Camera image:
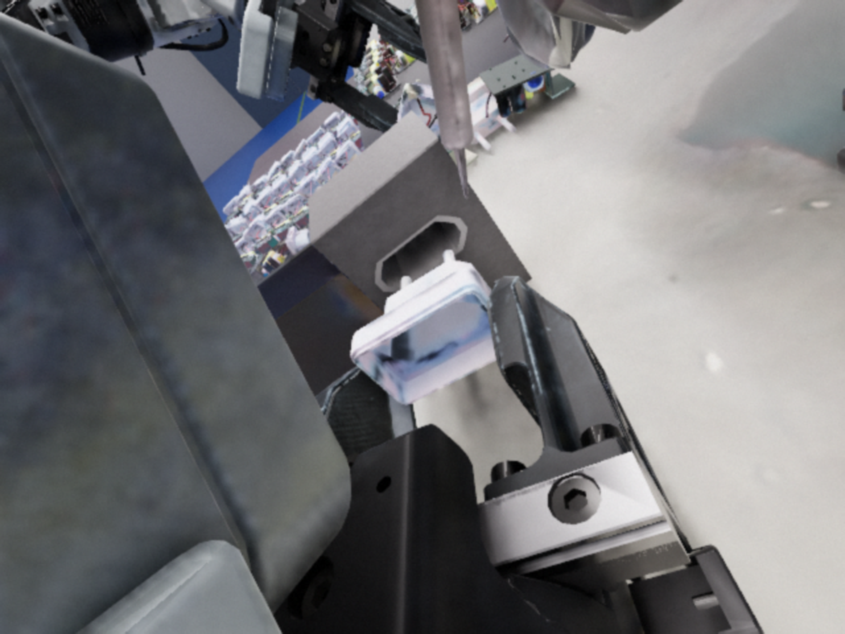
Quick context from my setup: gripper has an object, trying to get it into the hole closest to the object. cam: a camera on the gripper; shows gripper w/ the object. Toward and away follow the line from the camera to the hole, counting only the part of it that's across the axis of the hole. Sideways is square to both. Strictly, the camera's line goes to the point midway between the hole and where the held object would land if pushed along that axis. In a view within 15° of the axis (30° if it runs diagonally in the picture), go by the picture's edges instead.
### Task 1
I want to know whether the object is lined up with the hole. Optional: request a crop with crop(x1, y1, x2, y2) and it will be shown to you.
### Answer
crop(300, 140, 540, 380)
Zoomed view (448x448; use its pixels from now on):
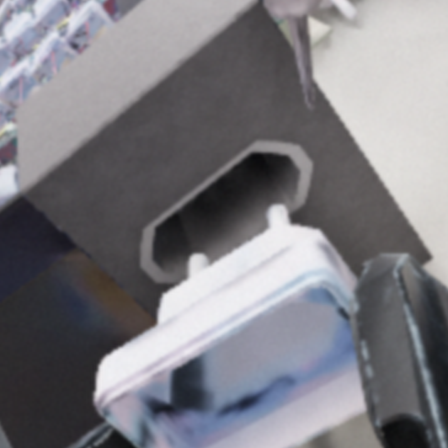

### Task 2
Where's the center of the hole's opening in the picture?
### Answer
(225, 216)

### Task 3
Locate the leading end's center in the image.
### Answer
(236, 233)

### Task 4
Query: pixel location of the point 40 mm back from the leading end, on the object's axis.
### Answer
(250, 361)

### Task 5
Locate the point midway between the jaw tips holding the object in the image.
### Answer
(251, 343)

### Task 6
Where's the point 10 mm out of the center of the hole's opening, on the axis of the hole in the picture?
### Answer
(236, 239)

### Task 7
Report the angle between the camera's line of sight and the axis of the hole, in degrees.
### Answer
31.0 degrees

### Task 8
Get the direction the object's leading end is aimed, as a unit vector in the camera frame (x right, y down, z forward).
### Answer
[-0.05, -0.61, 0.79]

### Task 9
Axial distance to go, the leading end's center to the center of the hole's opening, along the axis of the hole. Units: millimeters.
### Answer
13 mm

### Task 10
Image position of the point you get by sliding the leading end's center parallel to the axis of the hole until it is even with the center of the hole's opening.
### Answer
(223, 204)

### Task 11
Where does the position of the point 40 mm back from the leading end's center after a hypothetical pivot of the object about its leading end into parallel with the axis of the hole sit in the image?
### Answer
(293, 354)

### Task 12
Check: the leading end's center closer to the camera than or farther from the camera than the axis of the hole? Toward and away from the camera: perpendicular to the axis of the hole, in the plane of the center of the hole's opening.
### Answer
Closer

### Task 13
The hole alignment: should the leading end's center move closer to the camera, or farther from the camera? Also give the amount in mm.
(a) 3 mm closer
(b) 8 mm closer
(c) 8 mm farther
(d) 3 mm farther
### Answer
d

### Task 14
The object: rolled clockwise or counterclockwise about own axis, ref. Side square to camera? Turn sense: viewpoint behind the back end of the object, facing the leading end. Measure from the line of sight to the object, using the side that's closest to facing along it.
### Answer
Counterclockwise

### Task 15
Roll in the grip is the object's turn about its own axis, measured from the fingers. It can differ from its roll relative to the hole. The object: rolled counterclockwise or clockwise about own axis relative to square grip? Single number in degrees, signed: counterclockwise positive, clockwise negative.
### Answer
1.4

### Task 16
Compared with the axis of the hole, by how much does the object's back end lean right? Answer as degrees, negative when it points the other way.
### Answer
-9.9

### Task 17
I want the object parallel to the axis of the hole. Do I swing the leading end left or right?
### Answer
Left
